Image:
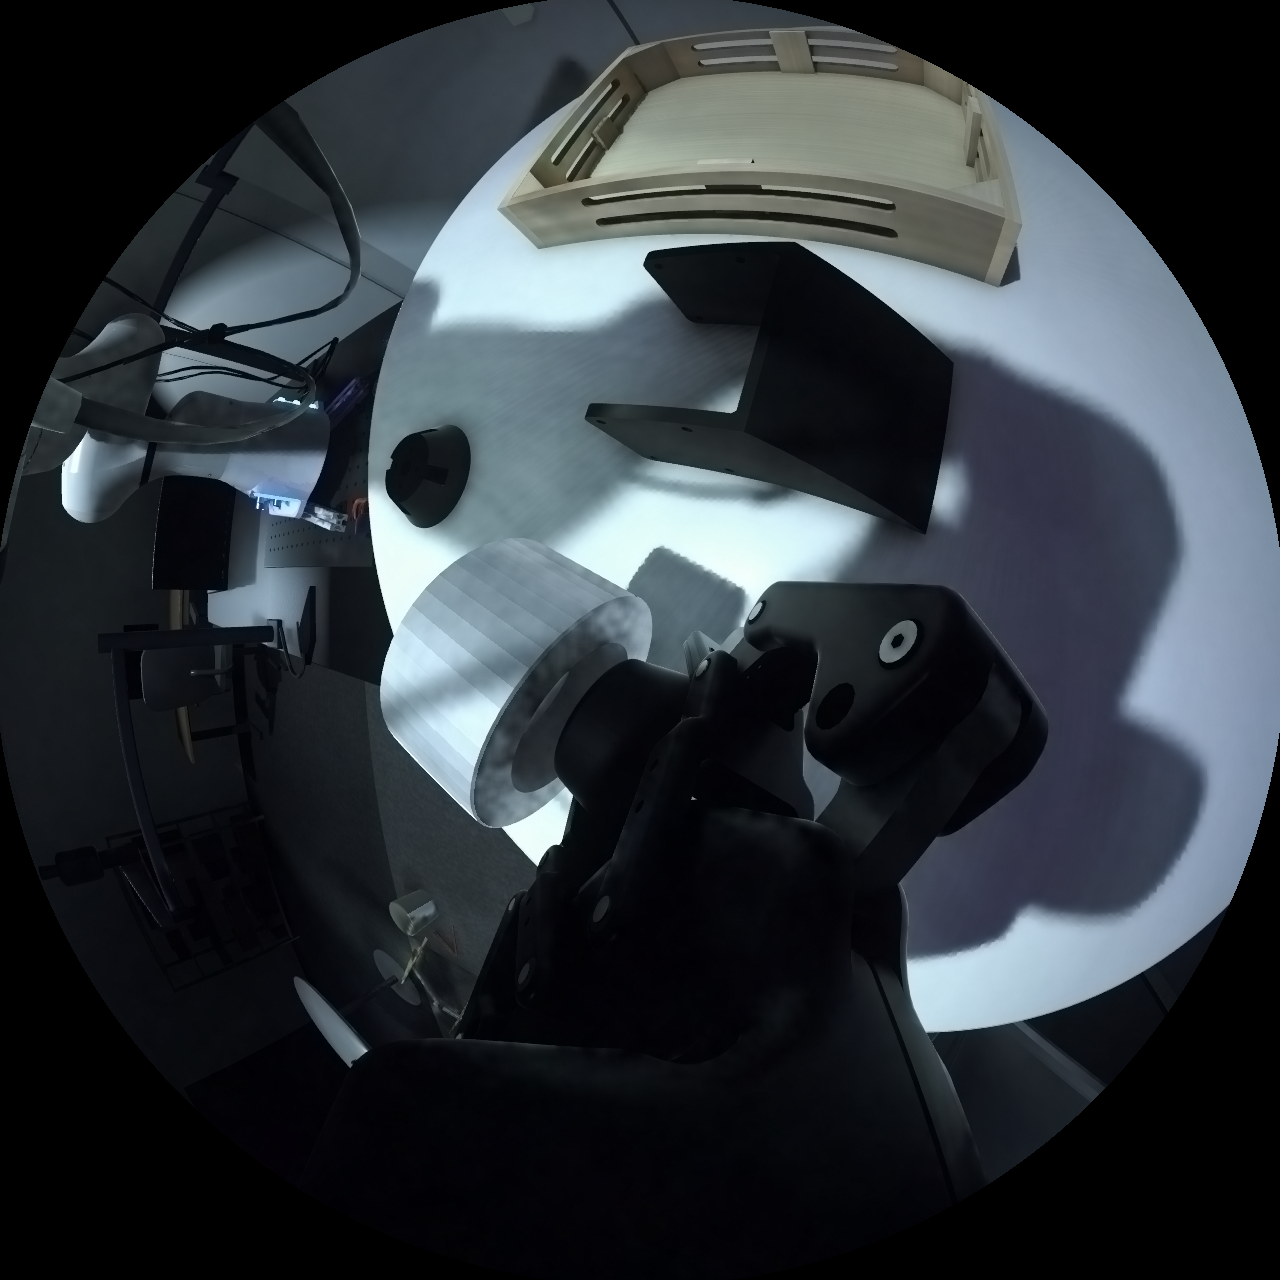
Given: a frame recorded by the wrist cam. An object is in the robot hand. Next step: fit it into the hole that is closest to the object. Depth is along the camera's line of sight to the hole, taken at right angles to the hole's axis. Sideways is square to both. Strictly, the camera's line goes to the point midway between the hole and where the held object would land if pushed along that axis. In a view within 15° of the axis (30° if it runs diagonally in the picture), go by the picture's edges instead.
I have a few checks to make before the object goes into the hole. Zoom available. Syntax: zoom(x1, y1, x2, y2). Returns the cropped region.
zoom(460, 590, 710, 840)
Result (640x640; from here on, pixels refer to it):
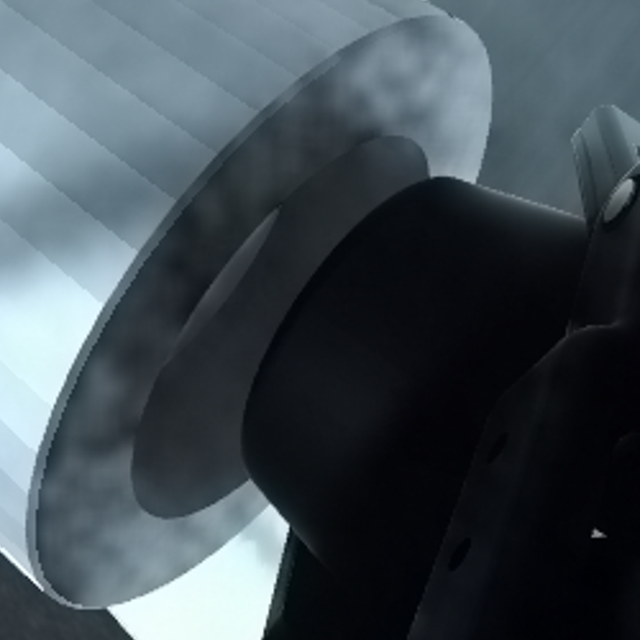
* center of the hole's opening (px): (292, 335)
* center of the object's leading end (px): (358, 332)
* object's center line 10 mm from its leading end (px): (419, 373)
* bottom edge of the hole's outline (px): (163, 518)
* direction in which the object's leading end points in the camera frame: [-0.81, -0.46, 0.36]
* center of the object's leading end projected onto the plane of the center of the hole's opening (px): (329, 312)
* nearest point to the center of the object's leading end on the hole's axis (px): (322, 356)

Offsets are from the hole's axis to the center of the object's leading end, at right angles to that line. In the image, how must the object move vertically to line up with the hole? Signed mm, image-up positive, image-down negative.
-5.2 mm

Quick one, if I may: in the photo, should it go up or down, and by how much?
Down, 5.2 mm

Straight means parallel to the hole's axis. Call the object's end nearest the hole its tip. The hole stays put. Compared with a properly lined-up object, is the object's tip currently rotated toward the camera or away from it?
The tip is rotated 3° away from the camera.

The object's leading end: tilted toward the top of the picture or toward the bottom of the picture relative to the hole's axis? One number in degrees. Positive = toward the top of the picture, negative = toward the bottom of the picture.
-1

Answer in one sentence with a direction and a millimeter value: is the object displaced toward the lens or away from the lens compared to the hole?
It is displaced 6.3 mm away from the lens.

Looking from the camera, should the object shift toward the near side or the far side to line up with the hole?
Near side
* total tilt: 3°
